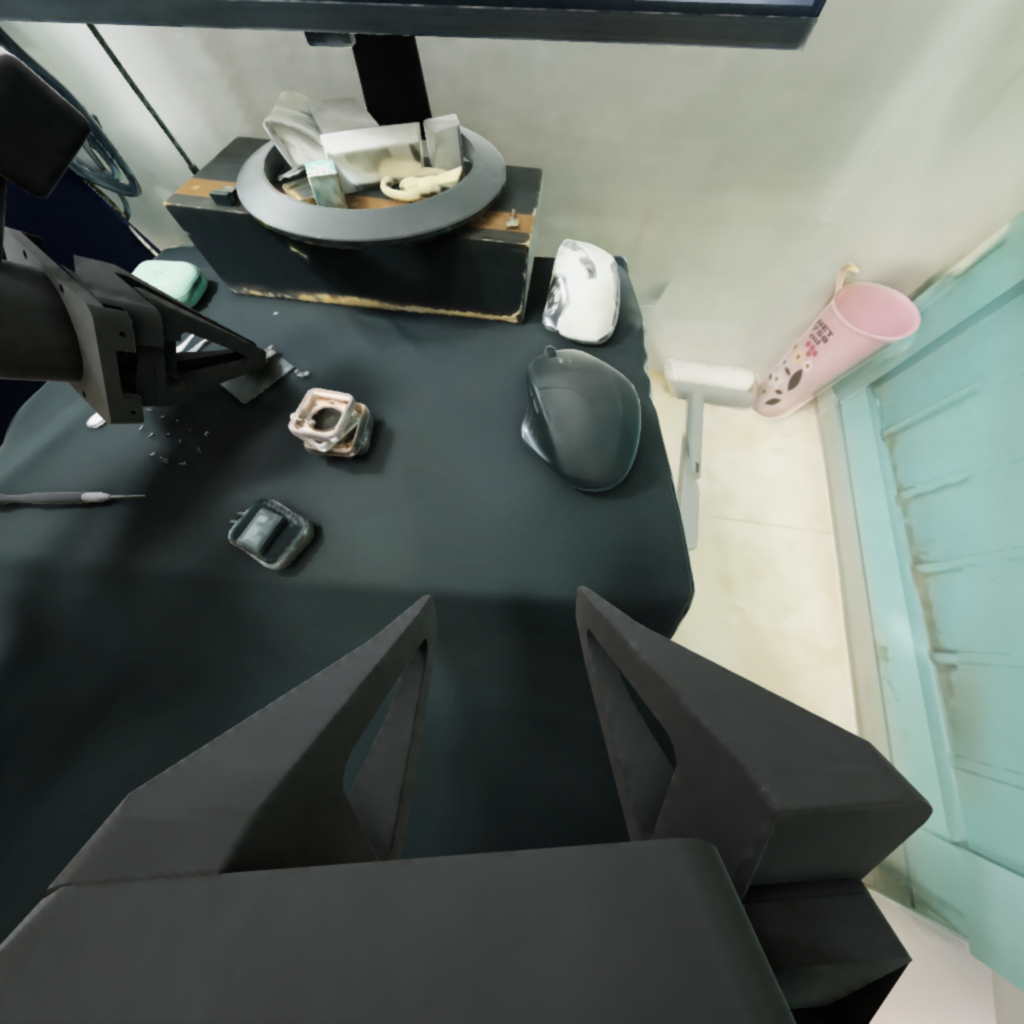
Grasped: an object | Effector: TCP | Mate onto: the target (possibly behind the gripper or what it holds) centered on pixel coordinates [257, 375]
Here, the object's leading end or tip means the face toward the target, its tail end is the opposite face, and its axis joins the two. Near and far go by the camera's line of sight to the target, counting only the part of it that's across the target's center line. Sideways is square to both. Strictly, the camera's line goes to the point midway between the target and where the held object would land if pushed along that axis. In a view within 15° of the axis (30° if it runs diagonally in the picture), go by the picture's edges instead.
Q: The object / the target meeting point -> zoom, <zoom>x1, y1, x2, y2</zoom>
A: <zoom>210, 310, 340, 440</zoom>
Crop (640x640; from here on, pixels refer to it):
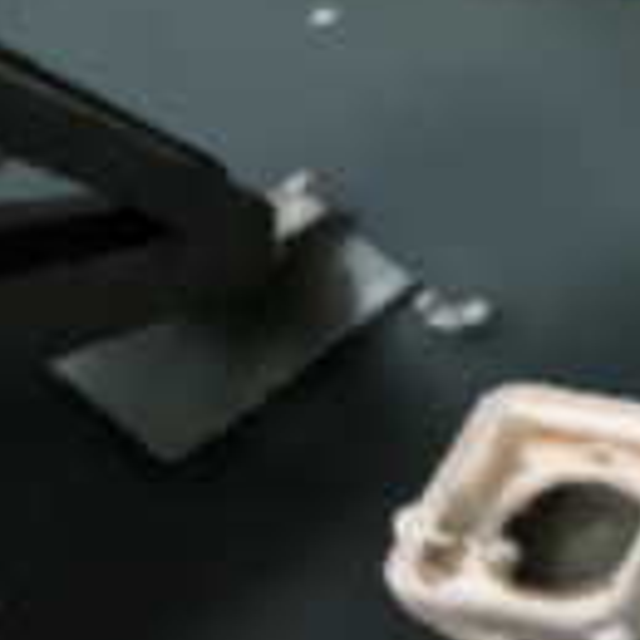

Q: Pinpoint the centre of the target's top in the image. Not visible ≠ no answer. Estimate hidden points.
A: (232, 320)

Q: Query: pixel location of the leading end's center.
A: (250, 255)

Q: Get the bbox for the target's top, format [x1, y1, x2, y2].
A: [44, 186, 415, 465]

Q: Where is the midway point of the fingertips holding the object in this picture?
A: (248, 224)

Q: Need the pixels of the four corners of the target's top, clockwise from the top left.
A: (44, 361), (291, 186), (415, 279), (167, 465)

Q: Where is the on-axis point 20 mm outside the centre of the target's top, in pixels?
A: (135, 224)

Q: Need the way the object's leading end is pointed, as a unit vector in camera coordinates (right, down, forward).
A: [-0.02, 0.34, 0.94]

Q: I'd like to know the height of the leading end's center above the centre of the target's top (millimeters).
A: 2.0 mm

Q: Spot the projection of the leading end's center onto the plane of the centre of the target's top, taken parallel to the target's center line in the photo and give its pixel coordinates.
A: (259, 264)

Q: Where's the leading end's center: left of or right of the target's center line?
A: right

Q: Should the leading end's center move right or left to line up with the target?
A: left

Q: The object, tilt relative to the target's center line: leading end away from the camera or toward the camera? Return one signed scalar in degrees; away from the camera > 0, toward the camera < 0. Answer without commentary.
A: 1.3

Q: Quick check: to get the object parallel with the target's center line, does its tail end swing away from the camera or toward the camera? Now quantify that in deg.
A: away, 1.3 degrees

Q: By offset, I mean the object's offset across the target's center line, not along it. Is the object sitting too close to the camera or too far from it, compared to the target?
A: Too far

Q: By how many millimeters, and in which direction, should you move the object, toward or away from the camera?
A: 7.7 mm toward the camera

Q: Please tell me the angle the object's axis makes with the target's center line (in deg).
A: 1.5 degrees
